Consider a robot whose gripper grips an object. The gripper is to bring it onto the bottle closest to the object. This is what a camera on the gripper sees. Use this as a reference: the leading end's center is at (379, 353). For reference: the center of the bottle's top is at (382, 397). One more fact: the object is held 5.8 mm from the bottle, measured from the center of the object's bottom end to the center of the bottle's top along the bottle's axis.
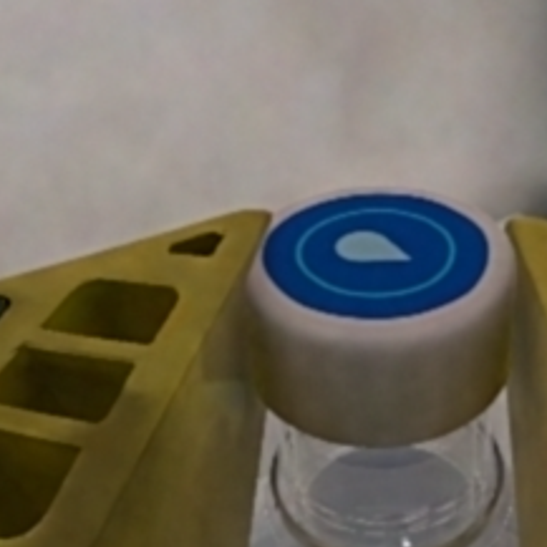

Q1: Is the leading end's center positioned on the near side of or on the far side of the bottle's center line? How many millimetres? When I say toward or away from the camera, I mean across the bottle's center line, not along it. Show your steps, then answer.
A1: Leading end at (379, 353), bottle at (382, 397)
Gap along the axis ≈ 5.8 mm
Pushed straight on, it lands at (381, 387)
Its miss has a component of 10.4 px to the far side
Scale that way ≈ 5.69 px/mm
Offset = 10.4 / 5.69 = 1.8 mm
So: 1.8 mm to the far side

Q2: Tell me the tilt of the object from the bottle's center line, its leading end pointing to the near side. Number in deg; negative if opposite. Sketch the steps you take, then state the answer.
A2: If it were straight, the object would be seen about 47° from end-on
It's seen about 48° from end-on
Its top leans 48 - 47 = 1° to the far side, so its leading end points to the near side
So: +1

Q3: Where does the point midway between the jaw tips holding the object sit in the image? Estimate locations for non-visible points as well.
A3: (380, 250)

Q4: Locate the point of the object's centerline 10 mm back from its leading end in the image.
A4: (376, 287)

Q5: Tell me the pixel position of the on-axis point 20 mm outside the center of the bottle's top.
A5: (375, 268)

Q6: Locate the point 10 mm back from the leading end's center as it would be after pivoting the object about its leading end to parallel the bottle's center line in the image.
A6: (375, 288)
